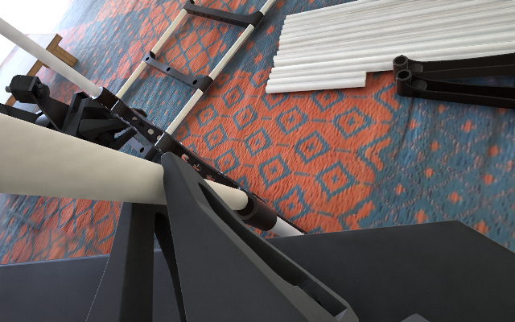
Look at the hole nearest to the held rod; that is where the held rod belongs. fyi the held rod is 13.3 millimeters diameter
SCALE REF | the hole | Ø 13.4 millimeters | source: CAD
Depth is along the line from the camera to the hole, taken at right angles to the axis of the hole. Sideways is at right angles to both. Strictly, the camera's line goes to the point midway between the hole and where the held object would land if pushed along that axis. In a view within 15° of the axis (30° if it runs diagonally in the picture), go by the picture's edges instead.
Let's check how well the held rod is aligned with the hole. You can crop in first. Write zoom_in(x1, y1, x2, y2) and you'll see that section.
zoom_in(180, 160, 280, 260)
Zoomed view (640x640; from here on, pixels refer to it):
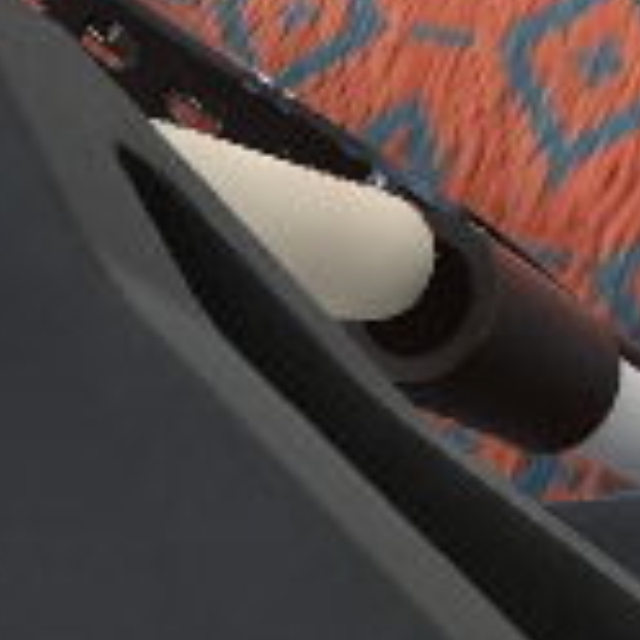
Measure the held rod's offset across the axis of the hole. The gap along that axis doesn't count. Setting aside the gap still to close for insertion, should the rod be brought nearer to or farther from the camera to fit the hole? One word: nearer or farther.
nearer
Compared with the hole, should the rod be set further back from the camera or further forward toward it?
Further forward
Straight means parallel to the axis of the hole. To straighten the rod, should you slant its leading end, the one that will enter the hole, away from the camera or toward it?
toward
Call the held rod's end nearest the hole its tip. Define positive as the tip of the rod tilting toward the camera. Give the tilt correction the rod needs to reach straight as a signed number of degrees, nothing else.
19
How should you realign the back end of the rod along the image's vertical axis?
Tilt it up
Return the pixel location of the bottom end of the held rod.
(373, 255)
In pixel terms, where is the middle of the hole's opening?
(416, 296)
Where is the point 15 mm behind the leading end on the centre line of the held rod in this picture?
(329, 247)
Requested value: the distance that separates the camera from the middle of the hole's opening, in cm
19.0 cm
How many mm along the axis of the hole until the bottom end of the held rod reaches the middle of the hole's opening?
4.8 mm
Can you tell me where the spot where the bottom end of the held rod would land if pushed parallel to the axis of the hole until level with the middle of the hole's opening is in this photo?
(395, 269)
